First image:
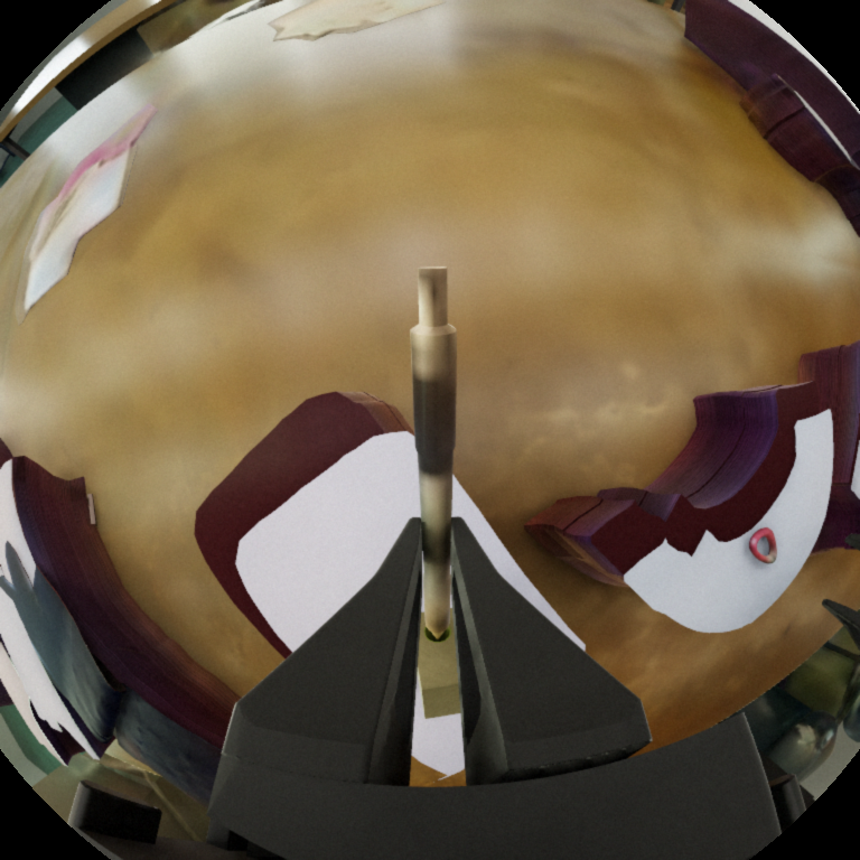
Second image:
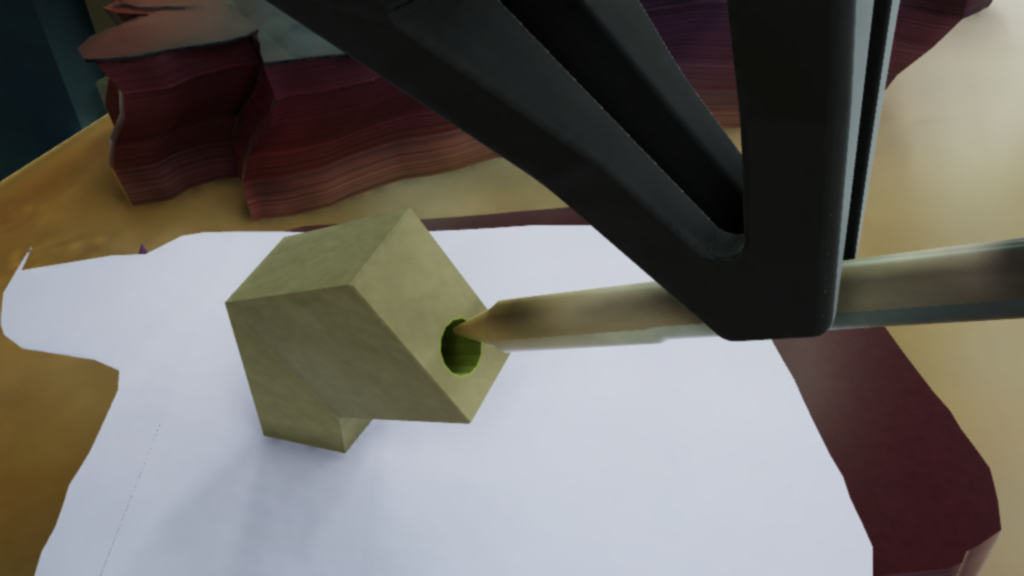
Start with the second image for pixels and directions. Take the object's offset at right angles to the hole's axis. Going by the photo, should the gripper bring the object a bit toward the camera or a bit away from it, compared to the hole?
A bit away from the camera, 2 mm.

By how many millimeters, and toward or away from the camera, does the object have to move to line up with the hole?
2 mm away from the camera.

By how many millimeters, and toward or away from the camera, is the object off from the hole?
2 mm toward the camera.

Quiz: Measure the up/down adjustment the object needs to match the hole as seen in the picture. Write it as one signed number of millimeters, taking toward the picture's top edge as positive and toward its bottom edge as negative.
-3 mm

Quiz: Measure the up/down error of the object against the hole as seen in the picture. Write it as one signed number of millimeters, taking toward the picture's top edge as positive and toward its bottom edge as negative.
+3 mm
